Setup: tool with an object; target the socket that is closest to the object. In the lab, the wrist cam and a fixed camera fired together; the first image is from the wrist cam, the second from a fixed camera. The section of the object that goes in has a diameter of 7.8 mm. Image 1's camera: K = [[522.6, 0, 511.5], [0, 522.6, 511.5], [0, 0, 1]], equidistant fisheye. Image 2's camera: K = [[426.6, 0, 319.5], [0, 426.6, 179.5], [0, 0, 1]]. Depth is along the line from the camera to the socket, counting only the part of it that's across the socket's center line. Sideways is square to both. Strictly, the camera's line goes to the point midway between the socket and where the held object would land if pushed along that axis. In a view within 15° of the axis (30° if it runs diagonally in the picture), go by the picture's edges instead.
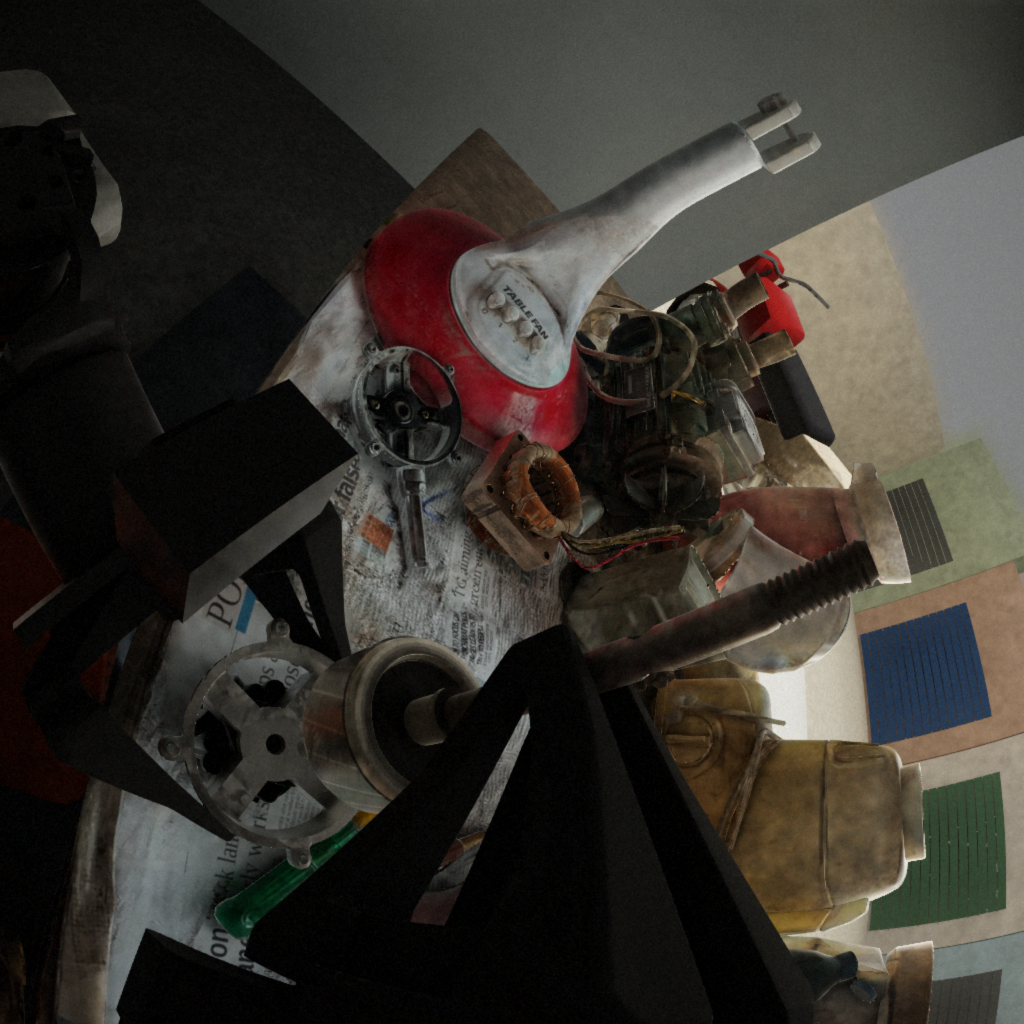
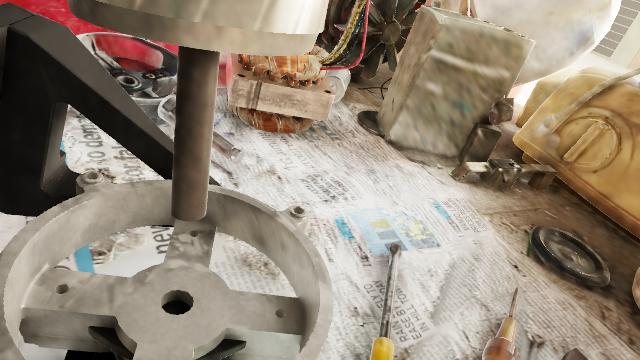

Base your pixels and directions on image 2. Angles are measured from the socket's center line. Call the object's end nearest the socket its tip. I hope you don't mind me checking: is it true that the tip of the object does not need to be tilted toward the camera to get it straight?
Yes
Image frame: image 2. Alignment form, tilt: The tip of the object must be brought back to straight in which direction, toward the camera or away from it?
The tip must be brought back 7° away from the camera.
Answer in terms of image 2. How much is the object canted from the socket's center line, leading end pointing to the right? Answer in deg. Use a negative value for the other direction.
4
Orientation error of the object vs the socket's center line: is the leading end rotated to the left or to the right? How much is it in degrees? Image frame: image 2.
4° right
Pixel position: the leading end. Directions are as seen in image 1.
[307, 748]
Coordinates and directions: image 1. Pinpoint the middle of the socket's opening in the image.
[275, 744]
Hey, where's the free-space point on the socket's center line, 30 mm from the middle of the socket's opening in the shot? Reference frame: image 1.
[307, 748]
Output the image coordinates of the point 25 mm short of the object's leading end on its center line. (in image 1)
[343, 740]
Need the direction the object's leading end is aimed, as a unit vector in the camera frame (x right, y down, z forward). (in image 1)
[-0.73, 0.43, 0.53]
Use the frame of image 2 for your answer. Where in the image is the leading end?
[188, 212]
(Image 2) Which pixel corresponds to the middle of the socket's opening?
[177, 302]
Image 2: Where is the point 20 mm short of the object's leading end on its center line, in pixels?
[194, 130]
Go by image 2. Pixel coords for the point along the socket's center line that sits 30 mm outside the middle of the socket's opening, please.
[190, 214]
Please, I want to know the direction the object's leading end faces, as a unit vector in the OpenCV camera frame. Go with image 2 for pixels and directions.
[-0.19, 0.89, 0.42]
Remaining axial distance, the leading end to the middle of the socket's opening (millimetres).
30 mm
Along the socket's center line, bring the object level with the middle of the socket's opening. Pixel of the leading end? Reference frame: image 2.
[175, 301]
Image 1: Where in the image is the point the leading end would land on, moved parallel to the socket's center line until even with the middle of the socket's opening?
[275, 743]
